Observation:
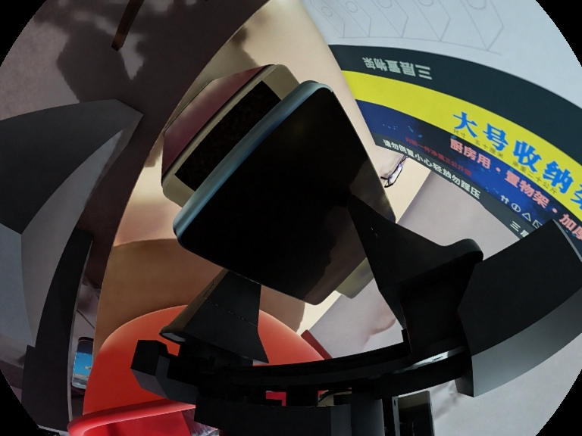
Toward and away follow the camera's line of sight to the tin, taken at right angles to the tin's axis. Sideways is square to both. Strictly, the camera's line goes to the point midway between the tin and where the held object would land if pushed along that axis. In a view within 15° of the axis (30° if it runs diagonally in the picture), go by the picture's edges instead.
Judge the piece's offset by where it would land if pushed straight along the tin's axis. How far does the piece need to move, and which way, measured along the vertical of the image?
4.9 mm toward the top
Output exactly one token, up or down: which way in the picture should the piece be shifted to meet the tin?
up
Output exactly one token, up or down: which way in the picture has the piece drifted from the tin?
down
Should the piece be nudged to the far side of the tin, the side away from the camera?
No
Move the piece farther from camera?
No
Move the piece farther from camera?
No
